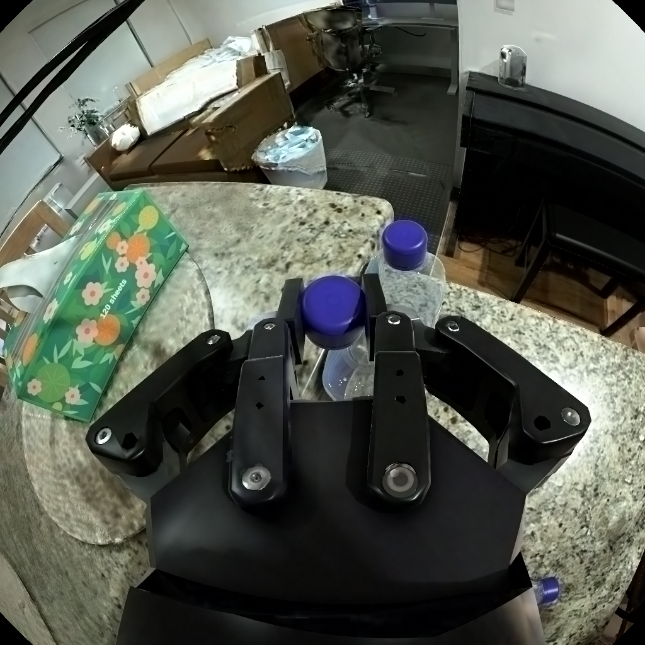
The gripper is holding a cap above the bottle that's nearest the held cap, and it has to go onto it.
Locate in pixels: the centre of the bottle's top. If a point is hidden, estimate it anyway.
[367, 333]
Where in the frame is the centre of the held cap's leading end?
[333, 322]
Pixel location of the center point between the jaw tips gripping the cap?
[333, 296]
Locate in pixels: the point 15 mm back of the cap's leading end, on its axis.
[333, 306]
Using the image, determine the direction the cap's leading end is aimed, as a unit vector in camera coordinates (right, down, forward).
[0.04, 0.45, 0.89]
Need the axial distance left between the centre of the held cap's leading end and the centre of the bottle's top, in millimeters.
17.7
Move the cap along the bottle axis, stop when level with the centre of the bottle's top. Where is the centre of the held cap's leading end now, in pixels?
[339, 336]
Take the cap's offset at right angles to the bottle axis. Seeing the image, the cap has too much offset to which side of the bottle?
The left
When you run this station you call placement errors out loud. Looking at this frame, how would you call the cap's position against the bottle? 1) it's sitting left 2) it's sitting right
1
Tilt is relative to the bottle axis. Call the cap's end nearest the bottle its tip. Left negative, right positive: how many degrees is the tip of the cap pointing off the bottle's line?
-10°
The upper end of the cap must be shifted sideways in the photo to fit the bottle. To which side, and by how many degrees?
Left, 10°
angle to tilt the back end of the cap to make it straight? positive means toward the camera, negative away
-2°
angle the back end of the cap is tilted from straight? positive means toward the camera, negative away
+2°
